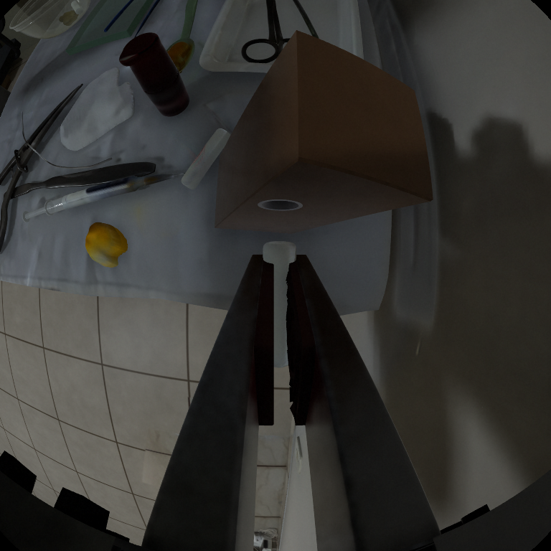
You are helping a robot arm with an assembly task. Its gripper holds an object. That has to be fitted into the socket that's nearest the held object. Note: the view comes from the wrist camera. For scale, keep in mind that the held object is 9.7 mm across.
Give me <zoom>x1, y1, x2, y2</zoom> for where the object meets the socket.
<zoom>180, 150, 420, 390</zoom>
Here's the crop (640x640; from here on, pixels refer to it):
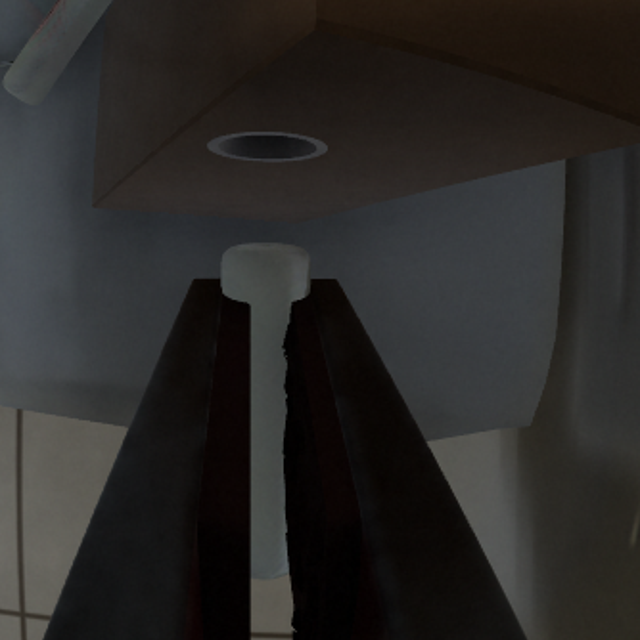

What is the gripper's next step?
Tilt the object's tail end 12 degrees toward the camera, pivoting on its leading end. Move the object 2 mm away from the camera. Then slide it straight in.
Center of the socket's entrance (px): x=267, y=147
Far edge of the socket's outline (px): x=267, y=159
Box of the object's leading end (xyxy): [221, 241, 310, 250]
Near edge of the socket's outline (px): x=267, y=134
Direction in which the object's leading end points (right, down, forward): [0.00, -0.97, -0.23]
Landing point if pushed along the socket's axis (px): x=268, y=143
